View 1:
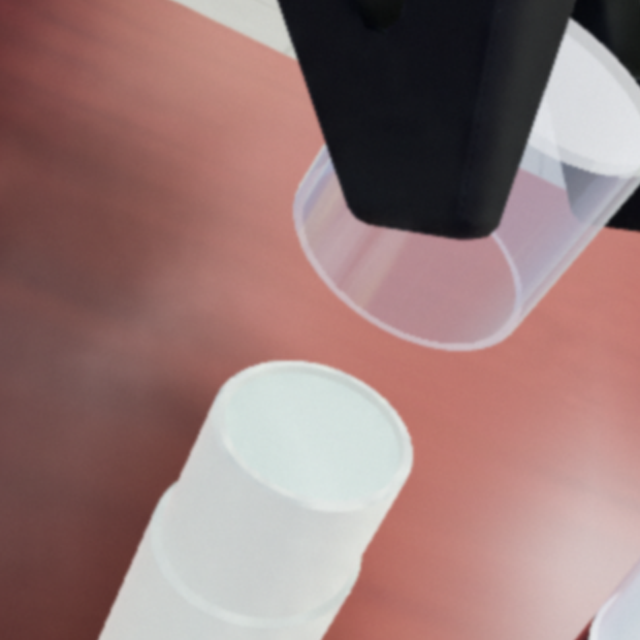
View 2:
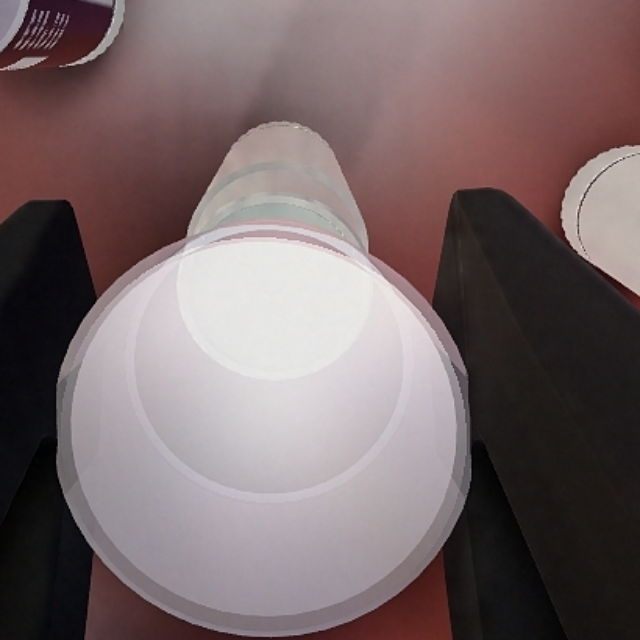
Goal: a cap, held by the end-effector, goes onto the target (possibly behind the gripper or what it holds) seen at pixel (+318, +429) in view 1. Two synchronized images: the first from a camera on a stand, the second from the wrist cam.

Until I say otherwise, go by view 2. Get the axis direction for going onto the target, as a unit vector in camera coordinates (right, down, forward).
[0.12, -0.29, 0.95]

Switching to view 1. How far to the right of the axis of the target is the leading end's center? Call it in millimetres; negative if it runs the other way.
+0.4

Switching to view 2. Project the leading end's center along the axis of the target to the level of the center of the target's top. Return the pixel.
(271,286)

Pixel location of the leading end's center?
(266,364)

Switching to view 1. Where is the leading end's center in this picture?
(415,250)

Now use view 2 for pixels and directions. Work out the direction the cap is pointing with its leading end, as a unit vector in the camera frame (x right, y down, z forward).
[0.12, -0.13, 0.98]

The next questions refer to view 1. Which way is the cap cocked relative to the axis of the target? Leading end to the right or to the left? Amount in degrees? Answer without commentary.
left, 7°

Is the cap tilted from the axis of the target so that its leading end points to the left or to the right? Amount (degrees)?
left, 7°

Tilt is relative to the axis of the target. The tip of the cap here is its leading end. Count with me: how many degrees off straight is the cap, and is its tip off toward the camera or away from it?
7 degrees, away from the camera.

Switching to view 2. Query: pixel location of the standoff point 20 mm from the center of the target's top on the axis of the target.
(270,344)

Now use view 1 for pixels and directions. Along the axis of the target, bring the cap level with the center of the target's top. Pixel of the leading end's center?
(321,431)

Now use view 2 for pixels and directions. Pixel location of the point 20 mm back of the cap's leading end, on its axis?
(260,420)

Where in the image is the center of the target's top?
(273,289)

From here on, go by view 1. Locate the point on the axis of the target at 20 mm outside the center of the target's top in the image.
(387,295)

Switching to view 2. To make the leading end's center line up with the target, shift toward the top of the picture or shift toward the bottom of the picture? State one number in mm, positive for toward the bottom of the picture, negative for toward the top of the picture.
+0.3
